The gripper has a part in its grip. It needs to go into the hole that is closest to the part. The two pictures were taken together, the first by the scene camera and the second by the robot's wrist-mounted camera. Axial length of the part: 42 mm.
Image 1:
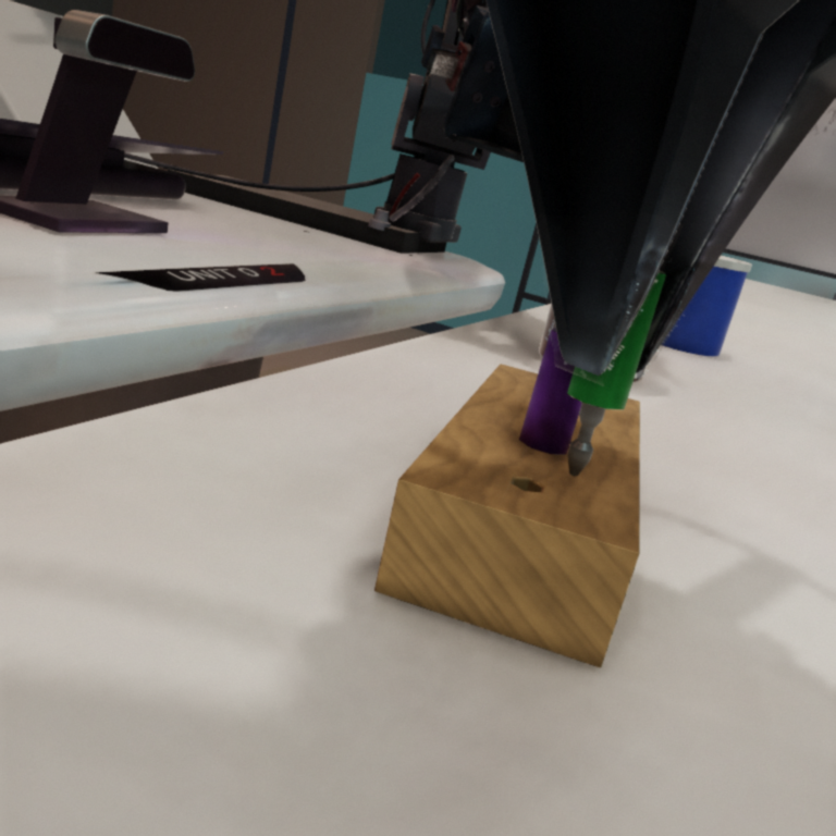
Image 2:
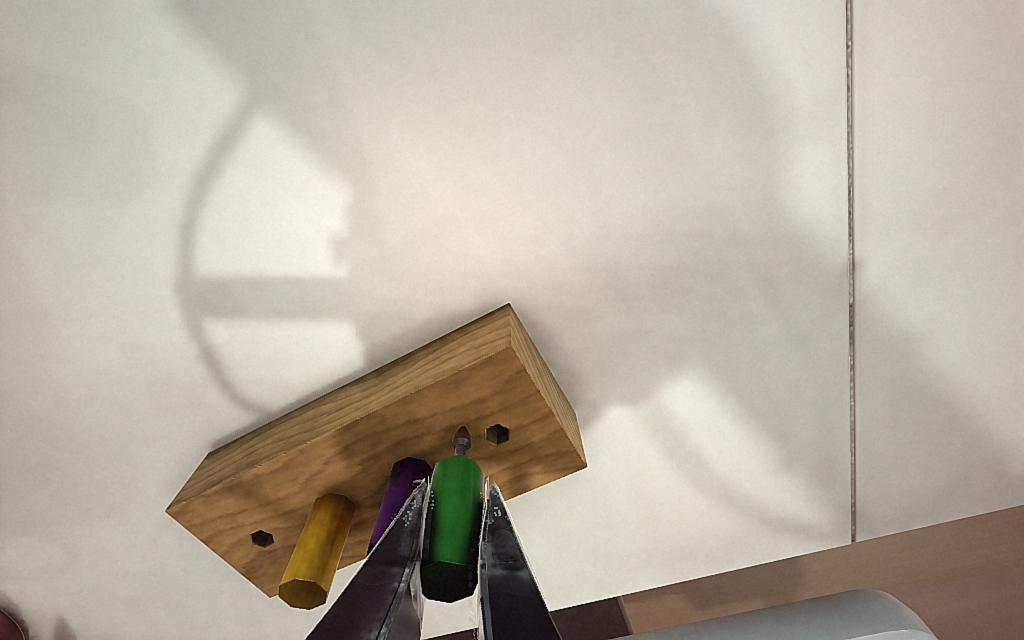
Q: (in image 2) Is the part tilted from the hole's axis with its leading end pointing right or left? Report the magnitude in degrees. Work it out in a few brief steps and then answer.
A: Leading end at [463, 428]
30 mm back along its center line: [452, 526]
If it were straight, that would be at [453, 526]
The difference has a component of 1.6 px left
At about 5.09 px/mm, that's 1.6 / 5.09 = 0.3 mm
Its back end leans asin(0.3 / 30) = 1° that way, so its leading end points right
Answer: 1 degree right
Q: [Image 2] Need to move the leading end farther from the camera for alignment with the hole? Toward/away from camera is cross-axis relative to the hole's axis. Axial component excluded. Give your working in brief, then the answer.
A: Image 2: leading end at [463, 428], hole at [497, 435]
Image 1: leading end at [573, 475], hole at [527, 484]
Let g be the gap along the axis, d the offset away from image 2's camera, and s the offset to the right in image 2
s ≈ -8.8 mm
In image 2 it looks -1.7 mm out along the axis: 0.64 g + 0.77 d + 0.04 s = -1.7
In image 1 it looks 4.2 mm out along the axis: 0.93 g + 0.2 d - 0.3 s = 4.2
Solving: g = 2.5 mm, d = -3.8 mm
Answer: Yes
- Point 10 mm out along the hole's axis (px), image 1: [540, 437]
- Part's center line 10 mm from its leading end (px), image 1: [587, 428]
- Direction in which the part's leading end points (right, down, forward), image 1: [-0.21, 0.93, 0.30]
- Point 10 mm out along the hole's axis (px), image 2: [497, 462]
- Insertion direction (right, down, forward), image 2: [-0.02, -0.45, 0.89]
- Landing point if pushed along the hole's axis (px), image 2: [463, 421]
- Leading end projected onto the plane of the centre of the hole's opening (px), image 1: [569, 486]
